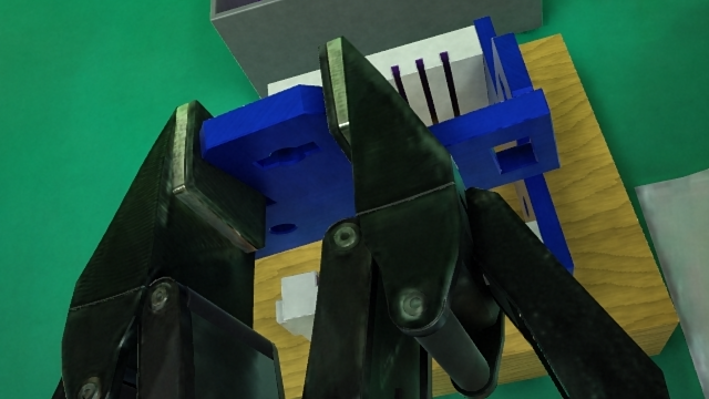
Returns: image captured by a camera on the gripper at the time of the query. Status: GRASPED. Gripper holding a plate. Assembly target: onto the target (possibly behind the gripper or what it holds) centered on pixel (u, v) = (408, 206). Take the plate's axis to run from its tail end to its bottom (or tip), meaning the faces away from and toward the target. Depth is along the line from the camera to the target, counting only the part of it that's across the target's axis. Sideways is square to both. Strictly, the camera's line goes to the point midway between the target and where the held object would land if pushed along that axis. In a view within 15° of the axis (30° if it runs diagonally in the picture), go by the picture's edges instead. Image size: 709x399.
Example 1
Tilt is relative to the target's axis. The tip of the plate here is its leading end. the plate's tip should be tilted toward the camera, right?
yes
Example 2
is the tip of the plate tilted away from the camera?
yes
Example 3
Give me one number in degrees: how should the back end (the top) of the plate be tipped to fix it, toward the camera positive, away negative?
-8°
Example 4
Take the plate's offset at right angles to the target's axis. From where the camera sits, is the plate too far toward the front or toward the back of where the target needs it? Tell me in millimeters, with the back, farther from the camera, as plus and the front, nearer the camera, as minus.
-29.9 mm
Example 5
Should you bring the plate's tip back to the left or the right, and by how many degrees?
The left, 9°
